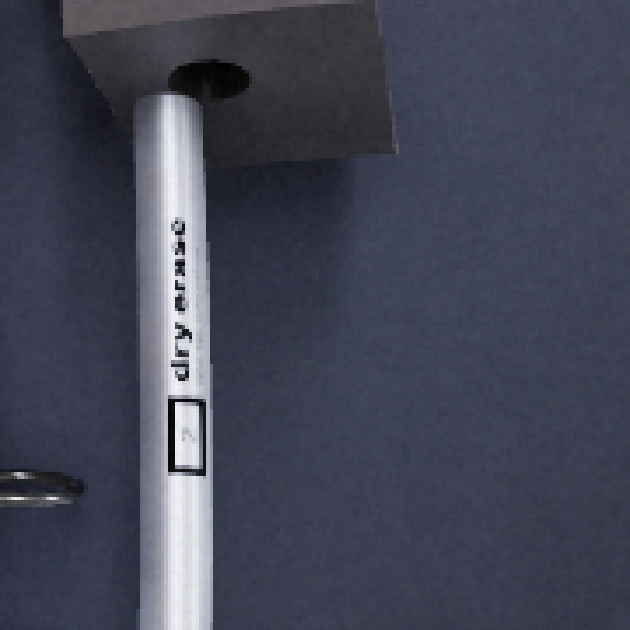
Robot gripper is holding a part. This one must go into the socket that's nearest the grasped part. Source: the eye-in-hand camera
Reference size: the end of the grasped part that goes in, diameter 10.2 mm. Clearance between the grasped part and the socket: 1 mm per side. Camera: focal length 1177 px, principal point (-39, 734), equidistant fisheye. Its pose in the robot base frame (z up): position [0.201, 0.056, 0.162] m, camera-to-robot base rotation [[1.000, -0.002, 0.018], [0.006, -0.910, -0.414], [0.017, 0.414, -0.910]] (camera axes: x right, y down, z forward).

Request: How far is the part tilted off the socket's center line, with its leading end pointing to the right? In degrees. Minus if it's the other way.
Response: 1
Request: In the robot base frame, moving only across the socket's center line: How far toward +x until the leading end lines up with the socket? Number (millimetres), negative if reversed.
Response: 5.1
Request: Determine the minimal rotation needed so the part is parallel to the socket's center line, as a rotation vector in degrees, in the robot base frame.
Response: [-2, 0, 1]
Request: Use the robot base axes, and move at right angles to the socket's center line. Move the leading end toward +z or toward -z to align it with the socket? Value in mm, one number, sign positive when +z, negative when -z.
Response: 6.5
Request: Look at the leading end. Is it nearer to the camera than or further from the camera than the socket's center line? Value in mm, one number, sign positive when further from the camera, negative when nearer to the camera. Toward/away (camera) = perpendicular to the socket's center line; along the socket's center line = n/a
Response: 5.7
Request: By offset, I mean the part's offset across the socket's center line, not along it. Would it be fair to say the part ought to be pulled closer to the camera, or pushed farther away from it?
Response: pulled
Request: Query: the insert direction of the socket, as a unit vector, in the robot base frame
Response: [0.00, 0.92, -0.39]
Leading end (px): (167, 104)
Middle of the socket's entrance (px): (209, 81)
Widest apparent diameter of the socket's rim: 83 px
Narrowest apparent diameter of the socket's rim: 40 px
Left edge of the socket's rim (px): (167, 82)
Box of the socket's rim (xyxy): [167, 60, 250, 100]
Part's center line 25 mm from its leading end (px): (172, 253)
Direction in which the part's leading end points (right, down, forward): [0.01, -1.00, -0.06]
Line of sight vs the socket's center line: 60 deg
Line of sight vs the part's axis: 63 deg
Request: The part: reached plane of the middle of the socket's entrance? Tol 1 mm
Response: Yes
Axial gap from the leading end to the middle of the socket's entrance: 0.8 mm
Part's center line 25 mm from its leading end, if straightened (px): (175, 251)
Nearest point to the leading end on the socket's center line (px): (209, 85)
